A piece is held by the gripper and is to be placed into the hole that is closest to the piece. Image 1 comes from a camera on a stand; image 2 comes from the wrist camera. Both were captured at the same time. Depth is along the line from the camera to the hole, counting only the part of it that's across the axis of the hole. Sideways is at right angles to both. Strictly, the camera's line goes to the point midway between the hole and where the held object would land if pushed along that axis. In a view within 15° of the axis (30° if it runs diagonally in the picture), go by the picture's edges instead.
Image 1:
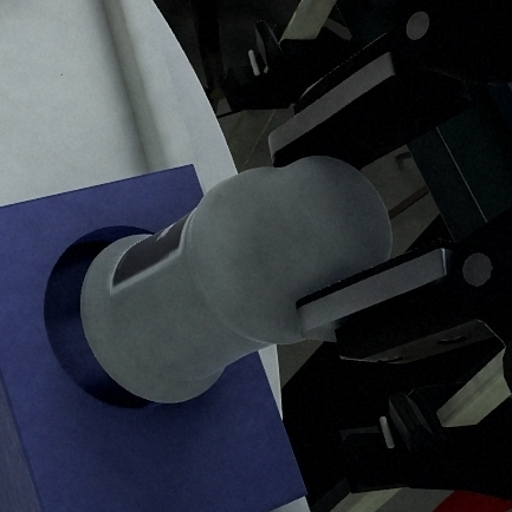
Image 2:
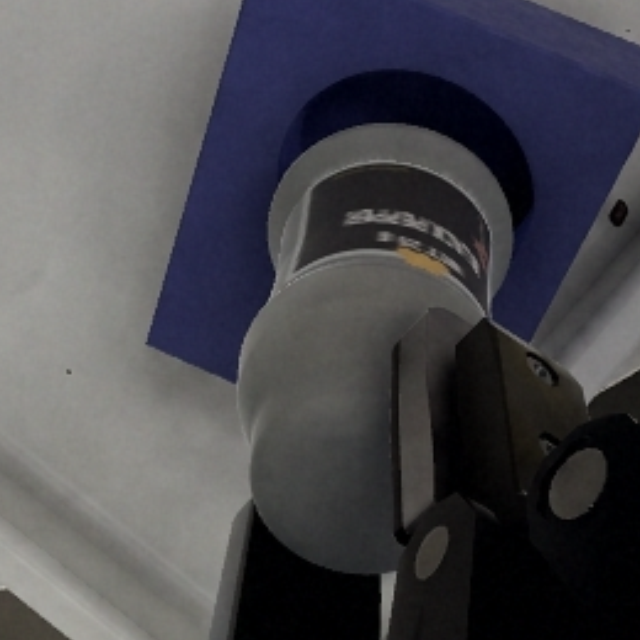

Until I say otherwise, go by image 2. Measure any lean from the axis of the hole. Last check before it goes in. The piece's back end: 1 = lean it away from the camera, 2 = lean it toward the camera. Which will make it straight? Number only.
1
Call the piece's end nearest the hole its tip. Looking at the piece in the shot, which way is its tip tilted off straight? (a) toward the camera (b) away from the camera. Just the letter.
b
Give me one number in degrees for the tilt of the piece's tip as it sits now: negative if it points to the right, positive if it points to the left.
+8°
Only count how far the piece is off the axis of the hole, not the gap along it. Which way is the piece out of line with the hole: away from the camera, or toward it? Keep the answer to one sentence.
It is out of line away from the camera.
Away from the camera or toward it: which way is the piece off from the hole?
away
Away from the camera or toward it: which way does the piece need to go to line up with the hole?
toward
